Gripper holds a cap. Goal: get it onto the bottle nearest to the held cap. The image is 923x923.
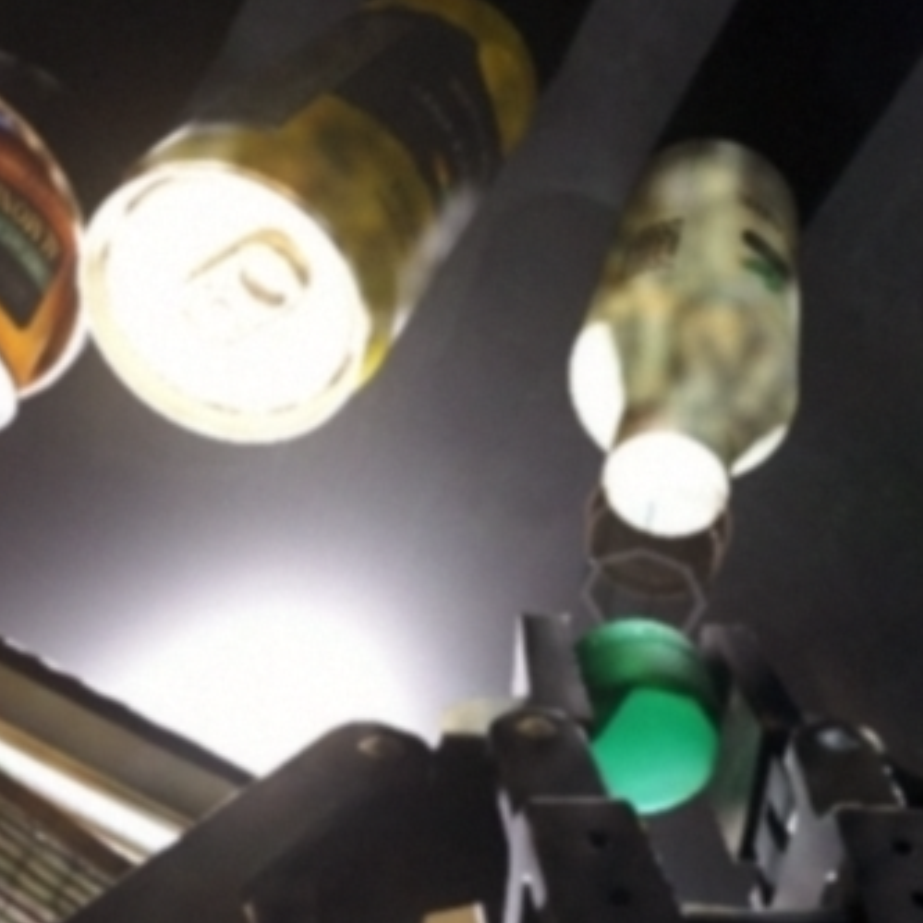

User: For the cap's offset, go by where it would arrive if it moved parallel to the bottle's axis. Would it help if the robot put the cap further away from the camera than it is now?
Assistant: No
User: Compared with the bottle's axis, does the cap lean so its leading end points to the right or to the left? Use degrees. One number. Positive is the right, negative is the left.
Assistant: -13
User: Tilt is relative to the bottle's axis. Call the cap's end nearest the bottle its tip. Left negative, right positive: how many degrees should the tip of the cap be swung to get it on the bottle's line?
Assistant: 13°
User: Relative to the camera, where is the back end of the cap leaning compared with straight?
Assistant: Toward the camera
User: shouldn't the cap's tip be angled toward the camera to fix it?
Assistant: yes
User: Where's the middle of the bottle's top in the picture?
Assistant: (642, 597)
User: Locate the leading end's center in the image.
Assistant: (629, 687)
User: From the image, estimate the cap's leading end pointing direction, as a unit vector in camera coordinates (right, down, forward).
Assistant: [0.04, -0.51, 0.86]
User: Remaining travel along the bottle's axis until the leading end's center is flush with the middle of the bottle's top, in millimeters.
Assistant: 9.9 mm
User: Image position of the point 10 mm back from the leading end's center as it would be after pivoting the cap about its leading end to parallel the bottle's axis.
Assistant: (619, 734)
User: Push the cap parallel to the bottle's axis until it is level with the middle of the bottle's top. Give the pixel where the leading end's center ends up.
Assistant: (638, 644)
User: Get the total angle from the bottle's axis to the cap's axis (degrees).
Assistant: 22
